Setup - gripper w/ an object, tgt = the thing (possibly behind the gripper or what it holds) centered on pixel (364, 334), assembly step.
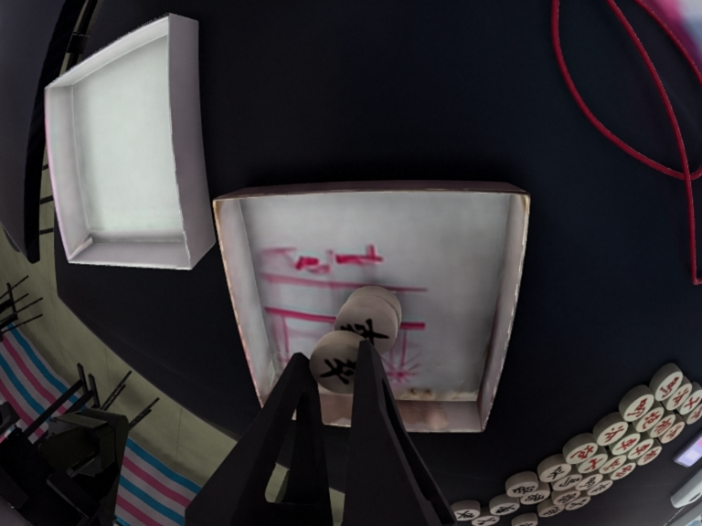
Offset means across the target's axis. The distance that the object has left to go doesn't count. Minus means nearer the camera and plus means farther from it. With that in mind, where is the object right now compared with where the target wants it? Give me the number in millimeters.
+12 mm
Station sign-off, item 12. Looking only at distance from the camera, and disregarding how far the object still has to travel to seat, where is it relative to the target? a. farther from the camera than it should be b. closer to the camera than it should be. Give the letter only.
a
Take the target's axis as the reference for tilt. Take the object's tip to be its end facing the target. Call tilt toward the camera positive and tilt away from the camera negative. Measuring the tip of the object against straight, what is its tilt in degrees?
-4°
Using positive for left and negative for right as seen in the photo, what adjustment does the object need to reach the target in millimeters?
-5 mm
